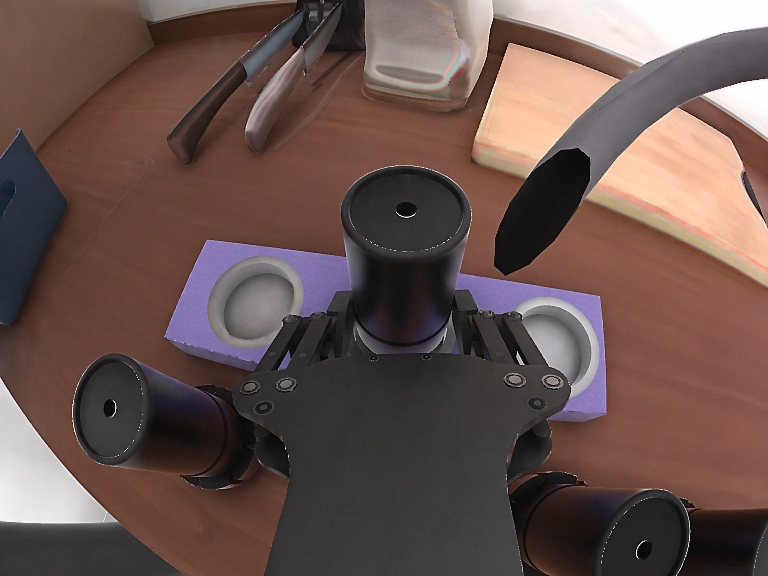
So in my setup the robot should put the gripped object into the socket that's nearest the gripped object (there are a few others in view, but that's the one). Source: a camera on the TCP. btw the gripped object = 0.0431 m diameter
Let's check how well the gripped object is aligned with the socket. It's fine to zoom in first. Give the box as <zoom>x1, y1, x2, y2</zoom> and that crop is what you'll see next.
<zoom>250, 170, 550, 470</zoom>
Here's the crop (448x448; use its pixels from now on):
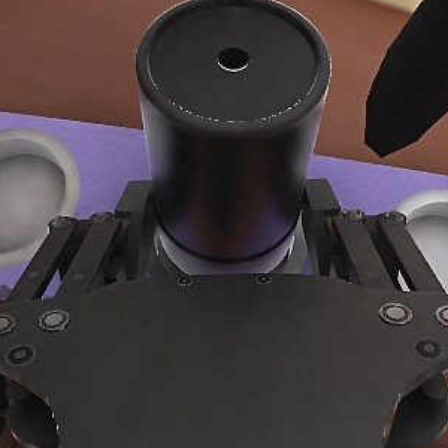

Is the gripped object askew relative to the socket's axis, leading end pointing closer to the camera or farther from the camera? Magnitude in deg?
Closer, 3°

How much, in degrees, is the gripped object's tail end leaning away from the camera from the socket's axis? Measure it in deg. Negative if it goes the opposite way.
3

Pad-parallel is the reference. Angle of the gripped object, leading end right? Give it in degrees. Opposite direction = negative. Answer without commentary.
-2

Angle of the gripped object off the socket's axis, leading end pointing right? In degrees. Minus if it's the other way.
0

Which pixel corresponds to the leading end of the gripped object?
x=226, y=222

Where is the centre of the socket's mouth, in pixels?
x=223, y=230

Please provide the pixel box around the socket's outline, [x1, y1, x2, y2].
[154, 169, 293, 298]

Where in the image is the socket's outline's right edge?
x=293, y=233

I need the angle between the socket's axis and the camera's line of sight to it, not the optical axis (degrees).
23°

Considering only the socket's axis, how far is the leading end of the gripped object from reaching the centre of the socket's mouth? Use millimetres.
7 mm

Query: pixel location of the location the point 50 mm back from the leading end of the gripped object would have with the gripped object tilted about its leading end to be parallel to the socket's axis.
x=230, y=136

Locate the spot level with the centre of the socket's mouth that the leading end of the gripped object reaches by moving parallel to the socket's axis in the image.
x=225, y=230

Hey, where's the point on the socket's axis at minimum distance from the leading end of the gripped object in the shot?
x=224, y=222
